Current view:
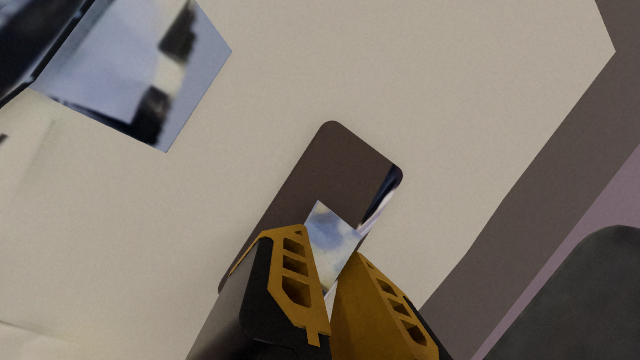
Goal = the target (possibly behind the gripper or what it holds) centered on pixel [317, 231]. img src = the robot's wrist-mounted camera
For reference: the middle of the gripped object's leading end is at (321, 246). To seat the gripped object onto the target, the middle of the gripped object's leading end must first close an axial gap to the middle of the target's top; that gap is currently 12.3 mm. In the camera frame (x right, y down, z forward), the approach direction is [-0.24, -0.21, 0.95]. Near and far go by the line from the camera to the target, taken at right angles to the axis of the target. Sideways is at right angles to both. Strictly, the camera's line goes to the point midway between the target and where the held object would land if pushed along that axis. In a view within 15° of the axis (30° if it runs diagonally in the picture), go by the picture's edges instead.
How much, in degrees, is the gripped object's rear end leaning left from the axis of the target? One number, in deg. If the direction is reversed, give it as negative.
-1
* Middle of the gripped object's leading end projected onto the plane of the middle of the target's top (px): (317, 236)
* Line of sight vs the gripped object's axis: 32 degrees
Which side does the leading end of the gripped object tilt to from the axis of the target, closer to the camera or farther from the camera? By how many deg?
Farther, 2 degrees
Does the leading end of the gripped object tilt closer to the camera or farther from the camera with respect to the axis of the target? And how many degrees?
Farther, 2 degrees
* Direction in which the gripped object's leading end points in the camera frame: [-0.25, -0.17, 0.95]
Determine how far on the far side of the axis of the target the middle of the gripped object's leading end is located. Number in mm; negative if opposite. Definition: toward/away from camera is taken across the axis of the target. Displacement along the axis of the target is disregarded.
3
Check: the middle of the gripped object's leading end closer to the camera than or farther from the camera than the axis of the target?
Farther
